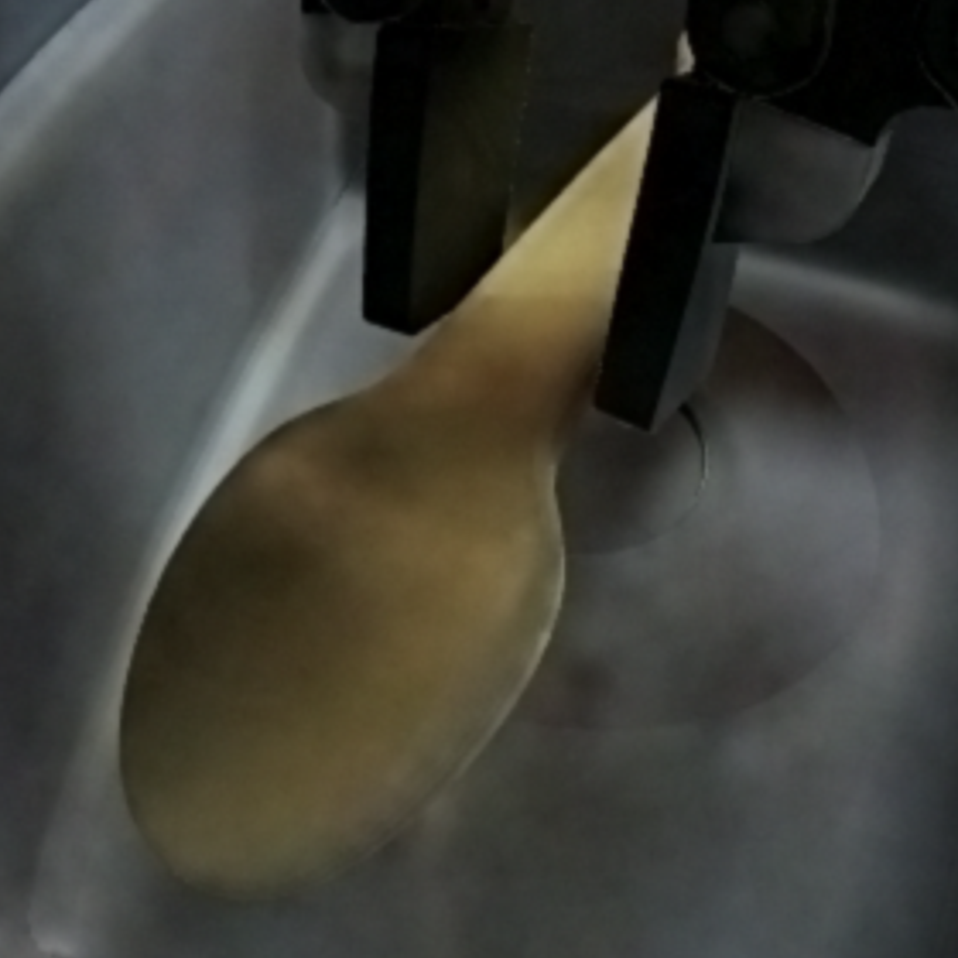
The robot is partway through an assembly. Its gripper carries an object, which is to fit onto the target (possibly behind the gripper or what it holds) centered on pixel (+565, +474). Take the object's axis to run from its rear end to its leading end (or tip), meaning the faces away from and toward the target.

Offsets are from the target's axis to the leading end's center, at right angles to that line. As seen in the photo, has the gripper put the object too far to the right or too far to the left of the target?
It has put it too far to the right.
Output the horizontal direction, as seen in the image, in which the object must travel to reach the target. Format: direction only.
left
